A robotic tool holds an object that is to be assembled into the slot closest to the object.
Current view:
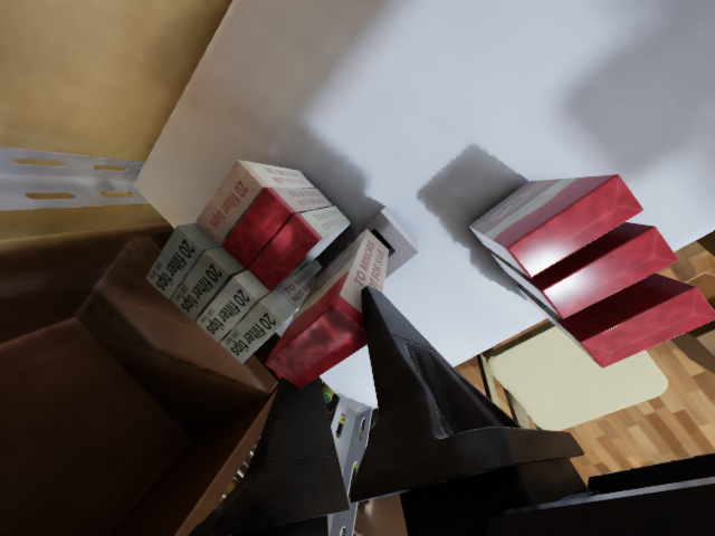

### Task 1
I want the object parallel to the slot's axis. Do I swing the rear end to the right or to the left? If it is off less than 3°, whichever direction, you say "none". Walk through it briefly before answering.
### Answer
Leading end at (352, 262)
50 mm back along its center line: (335, 302)
If it were straight, that would be at (332, 288)
The difference has a component of 2.2 px to the right
At about 1.7 px/mm, that's 2.2 / 1.7 = 1.3 mm
Its rear end leans asin(1.3 / 50) = 1° that way, so its leading end points to the left
Answer: none
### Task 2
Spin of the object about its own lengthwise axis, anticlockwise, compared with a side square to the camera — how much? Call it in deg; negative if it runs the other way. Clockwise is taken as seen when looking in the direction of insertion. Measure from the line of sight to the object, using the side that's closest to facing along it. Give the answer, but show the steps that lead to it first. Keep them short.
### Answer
Across its leading end, its midline runs from (341, 252) to (363, 272)
Square to the camera, that would run from (338, 257) to (366, 268)
So it's rolled about 22° clockwise
Answer: -22
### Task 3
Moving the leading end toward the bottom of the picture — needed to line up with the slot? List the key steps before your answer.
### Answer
Leading end at (352, 262), slot at (358, 263)
Gap along the axis ≈ 6.6 mm
Pushed straight in, it lands at (354, 260)
Its miss has a component of 2.8 px toward the top of the picture
Scale that way ≈ 1.22 px/mm
Offset = 2.8 / 1.22 = 2.3 mm
Answer: yes
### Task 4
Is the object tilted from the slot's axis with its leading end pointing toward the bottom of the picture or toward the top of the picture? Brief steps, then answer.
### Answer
Leading end at (352, 262)
50 mm back along its center line: (335, 302)
If it were straight, that would be at (332, 288)
The difference has a component of 14.6 px toward the bottom of the picture
At about 1.61 px/mm, that's 14.6 / 1.61 = 9.1 mm
Its rear end leans asin(9.1 / 50) = 10° that way, so its leading end points toward the top of the picture
Answer: up
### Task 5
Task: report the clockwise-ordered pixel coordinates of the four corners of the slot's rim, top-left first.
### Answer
(324, 274), (374, 227), (396, 251), (344, 295)
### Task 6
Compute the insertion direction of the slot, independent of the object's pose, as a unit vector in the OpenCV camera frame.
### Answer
[0.20, -0.30, 0.93]
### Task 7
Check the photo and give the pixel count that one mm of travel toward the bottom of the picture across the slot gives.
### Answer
1.2
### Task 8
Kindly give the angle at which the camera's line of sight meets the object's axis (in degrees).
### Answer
29
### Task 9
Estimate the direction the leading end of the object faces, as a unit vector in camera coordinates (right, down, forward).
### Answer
[0.17, -0.47, 0.86]
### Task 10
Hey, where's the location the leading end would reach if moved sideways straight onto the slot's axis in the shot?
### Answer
(356, 266)
